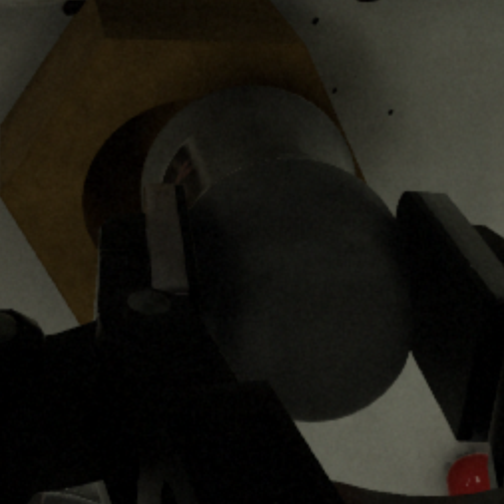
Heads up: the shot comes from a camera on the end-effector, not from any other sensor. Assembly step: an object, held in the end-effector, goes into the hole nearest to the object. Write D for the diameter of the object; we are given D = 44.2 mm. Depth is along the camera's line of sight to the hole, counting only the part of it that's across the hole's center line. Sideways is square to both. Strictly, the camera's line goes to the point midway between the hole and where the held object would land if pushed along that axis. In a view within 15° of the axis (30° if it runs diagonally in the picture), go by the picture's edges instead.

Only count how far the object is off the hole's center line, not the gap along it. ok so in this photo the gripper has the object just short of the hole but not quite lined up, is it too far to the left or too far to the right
too far to the right
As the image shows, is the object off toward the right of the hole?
Yes
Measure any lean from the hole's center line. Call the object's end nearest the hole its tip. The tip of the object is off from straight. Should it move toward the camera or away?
toward
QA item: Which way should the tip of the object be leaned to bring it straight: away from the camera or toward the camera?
The tip should be leaned 11° toward the camera.
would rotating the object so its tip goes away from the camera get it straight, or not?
no
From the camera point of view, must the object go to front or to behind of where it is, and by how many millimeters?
To behind, 1.0 mm
